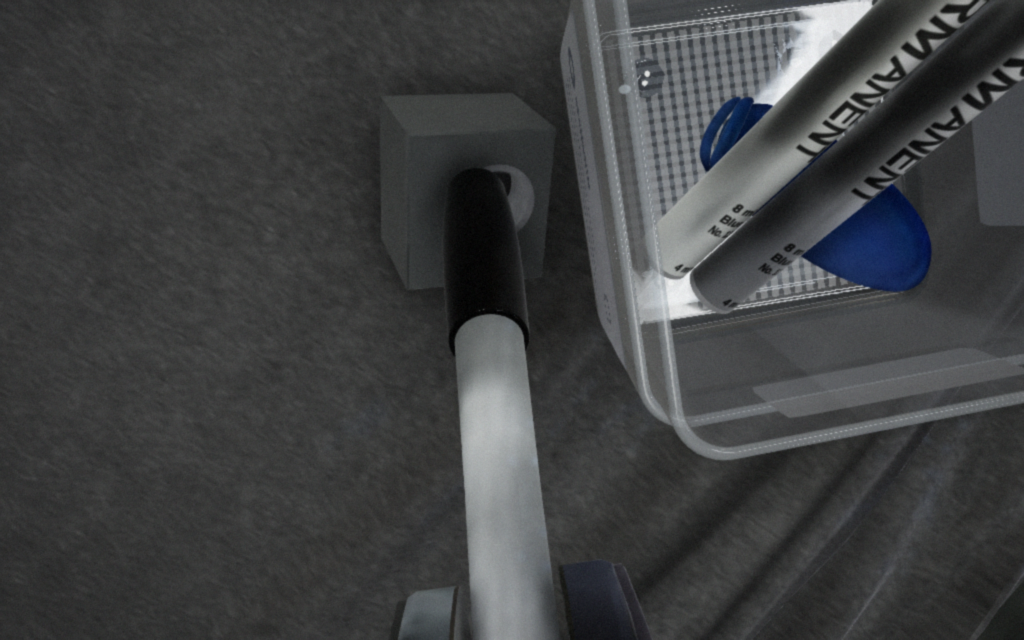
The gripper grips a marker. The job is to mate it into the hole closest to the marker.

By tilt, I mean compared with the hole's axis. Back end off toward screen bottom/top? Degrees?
Toward screen bottom, 7.3°
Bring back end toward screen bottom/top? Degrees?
Toward screen top, 7.3°
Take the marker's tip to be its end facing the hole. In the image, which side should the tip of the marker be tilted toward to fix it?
Left
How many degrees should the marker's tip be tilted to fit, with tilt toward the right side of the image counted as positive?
-14.5°
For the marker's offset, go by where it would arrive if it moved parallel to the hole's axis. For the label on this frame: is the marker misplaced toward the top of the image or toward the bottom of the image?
Top
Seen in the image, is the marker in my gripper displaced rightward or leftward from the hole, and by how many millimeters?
Leftward, 5.7 mm
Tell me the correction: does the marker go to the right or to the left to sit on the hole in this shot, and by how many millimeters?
To the right, 5.7 millimeters
